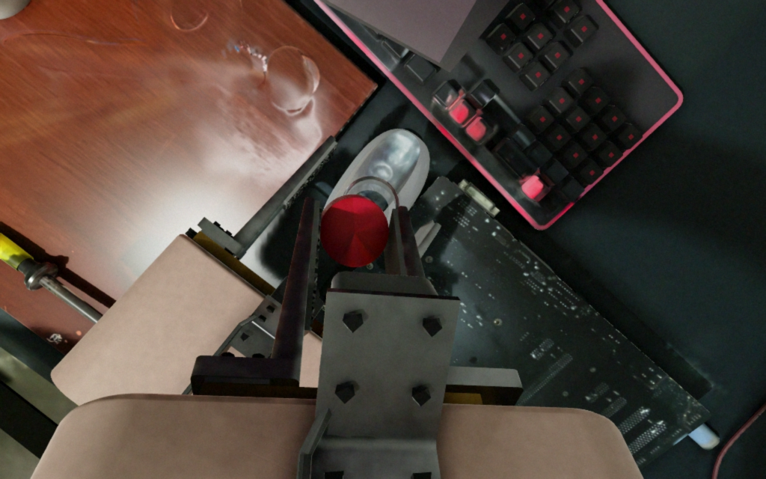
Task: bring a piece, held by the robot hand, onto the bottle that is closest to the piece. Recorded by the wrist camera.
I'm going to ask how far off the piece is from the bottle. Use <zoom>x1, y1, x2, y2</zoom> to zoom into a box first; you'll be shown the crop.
<zoom>270, 150, 440, 320</zoom>
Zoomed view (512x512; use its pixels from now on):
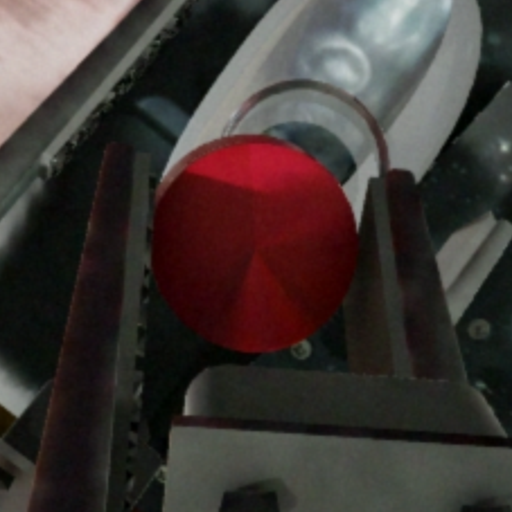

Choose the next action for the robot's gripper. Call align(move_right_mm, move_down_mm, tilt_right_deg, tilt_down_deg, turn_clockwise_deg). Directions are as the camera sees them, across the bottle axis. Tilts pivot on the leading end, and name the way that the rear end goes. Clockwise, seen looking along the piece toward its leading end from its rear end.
align(7.1, -7.1, -8, 4, 0)
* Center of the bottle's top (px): [297, 182]
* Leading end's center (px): [248, 234]
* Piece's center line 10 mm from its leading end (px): [252, 242]
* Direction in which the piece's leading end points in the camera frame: [-0.12, -0.14, 0.98]

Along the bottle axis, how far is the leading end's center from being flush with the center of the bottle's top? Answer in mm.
Hard to tell when looking along the axis: probably 0 to 14 mm. A side view would settle it.
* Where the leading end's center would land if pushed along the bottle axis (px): [251, 227]
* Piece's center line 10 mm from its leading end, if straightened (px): [242, 247]
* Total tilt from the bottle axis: 9.4 deg
